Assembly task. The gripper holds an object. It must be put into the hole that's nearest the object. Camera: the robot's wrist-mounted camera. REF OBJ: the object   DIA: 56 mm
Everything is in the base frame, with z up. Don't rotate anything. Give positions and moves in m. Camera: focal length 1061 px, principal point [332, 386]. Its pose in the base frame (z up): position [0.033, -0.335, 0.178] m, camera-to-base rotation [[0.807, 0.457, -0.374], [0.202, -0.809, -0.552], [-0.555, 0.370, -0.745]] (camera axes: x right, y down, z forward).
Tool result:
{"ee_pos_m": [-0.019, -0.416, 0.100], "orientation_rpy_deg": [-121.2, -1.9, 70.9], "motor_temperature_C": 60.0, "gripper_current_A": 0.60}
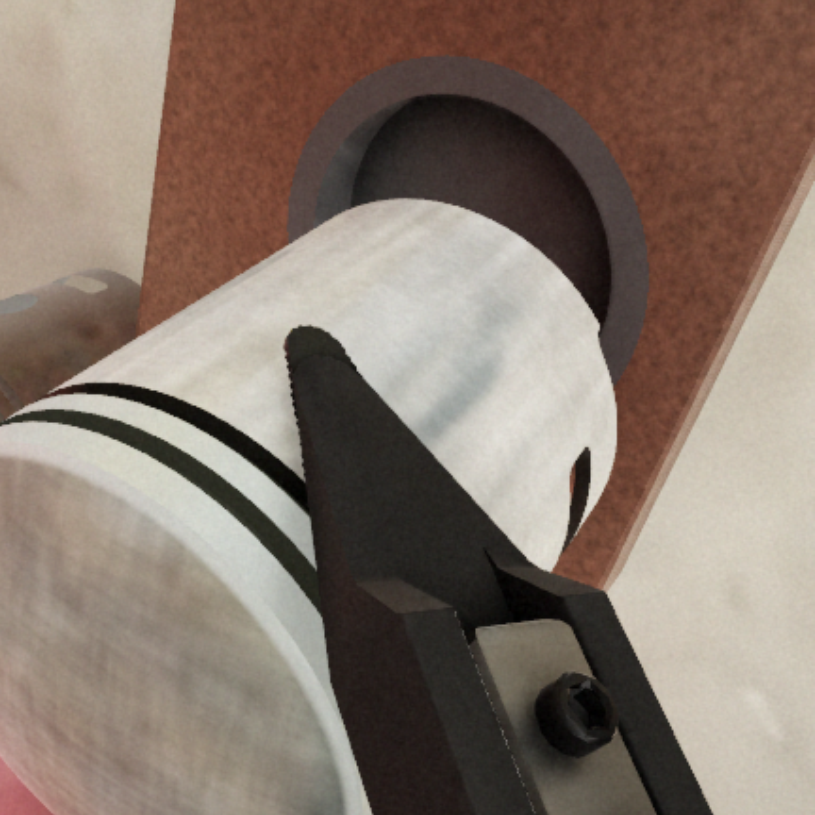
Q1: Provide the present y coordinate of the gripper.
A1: -0.416

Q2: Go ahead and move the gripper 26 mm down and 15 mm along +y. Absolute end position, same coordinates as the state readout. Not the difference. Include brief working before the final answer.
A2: Now at [-0.019, -0.416, 0.100]
Move by [0.000, 0.015, -0.026]
x: -0.019 + 0.000 = -0.019
y: -0.416 + 0.015 = -0.401
z: 0.100 - 0.026 = 0.074
So: [-0.019, -0.401, 0.074]

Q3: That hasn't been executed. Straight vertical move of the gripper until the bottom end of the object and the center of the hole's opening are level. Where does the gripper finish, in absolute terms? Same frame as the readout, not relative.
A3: [-0.019, -0.416, 0.062]
